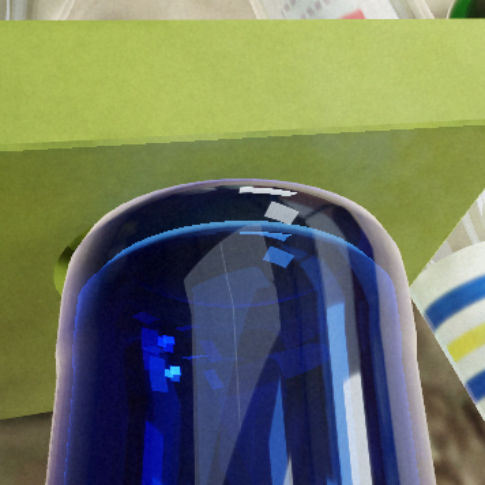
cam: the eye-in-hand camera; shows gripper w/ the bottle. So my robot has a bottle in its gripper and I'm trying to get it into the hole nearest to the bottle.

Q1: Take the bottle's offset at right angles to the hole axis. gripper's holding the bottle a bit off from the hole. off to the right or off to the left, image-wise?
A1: to the right
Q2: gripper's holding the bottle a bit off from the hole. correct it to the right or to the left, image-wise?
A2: to the left
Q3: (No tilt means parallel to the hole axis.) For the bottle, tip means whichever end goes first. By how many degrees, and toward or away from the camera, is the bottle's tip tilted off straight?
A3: 2 degrees, away from the camera.
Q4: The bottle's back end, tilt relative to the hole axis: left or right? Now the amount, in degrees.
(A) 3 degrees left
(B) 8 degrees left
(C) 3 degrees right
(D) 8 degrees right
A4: B
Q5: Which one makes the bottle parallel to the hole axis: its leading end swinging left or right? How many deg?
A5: left, 8 degrees
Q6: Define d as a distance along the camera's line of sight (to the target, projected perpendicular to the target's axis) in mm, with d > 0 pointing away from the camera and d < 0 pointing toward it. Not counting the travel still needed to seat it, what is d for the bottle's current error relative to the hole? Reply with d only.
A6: -15.3
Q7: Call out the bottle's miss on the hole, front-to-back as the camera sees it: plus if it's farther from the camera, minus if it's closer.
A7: -15.3 mm
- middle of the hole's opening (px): [215, 265]
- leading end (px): [239, 252]
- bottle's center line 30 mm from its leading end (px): [243, 405]
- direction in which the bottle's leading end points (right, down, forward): [-0.09, -0.87, 0.48]
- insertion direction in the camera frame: [-0.23, -0.87, 0.44]
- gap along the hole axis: 5.5 mm
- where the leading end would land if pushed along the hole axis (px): [234, 228]
